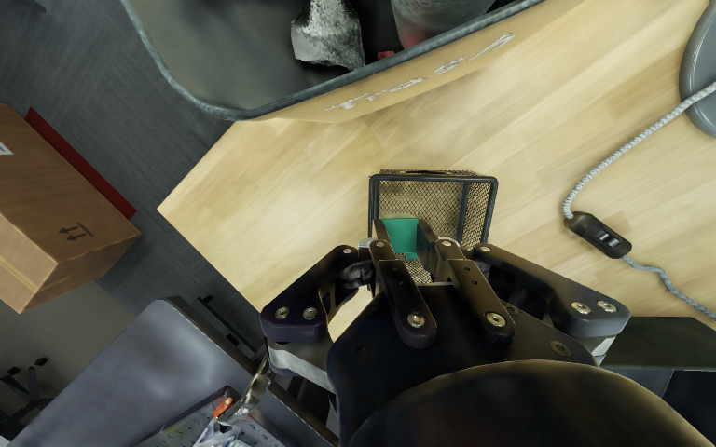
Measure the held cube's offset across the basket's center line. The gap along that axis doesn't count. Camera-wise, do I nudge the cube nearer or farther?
farther

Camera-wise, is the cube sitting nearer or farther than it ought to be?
nearer

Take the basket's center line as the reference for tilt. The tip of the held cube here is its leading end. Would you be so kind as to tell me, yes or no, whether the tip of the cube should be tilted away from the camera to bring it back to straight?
No

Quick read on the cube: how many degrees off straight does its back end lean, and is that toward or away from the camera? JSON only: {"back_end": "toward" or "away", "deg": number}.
{"back_end": "toward", "deg": 6}

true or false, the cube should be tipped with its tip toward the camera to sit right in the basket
true

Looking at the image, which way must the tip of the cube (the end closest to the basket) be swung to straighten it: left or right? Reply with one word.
right

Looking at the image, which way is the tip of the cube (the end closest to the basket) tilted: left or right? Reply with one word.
left

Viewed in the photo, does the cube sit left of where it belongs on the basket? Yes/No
Yes
